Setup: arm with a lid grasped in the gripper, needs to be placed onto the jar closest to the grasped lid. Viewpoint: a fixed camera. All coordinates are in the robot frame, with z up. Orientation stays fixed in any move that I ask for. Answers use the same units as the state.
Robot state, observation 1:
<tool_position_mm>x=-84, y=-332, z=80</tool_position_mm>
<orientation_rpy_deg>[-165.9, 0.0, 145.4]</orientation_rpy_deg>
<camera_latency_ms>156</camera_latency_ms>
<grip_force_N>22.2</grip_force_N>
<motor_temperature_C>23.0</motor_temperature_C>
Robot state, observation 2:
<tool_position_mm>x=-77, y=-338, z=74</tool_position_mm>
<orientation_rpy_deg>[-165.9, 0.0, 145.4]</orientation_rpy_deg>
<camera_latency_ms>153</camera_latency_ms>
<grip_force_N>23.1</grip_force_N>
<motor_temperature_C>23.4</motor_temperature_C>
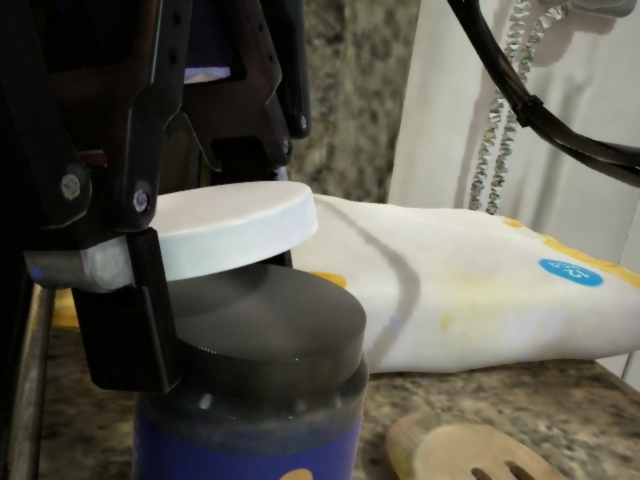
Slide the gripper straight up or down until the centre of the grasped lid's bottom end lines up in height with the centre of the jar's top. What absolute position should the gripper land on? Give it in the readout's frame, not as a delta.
x=-77, y=-338, z=62
